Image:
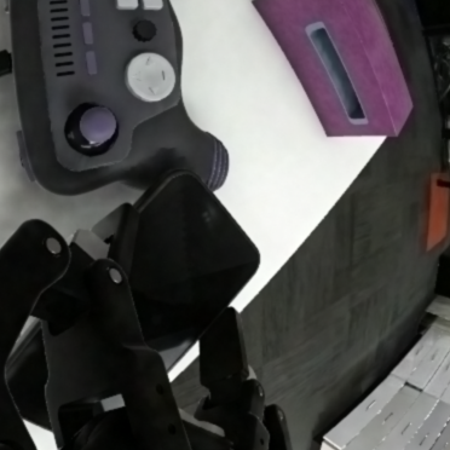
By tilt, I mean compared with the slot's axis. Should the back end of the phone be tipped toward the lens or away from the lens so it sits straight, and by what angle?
Toward the lens, 5°

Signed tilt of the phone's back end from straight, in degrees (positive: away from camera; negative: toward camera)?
+5°

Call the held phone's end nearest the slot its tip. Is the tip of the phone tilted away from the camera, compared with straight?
No

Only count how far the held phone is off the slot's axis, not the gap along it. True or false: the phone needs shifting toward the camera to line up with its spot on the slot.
False

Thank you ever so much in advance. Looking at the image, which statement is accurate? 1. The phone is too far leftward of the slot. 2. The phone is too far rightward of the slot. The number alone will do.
2
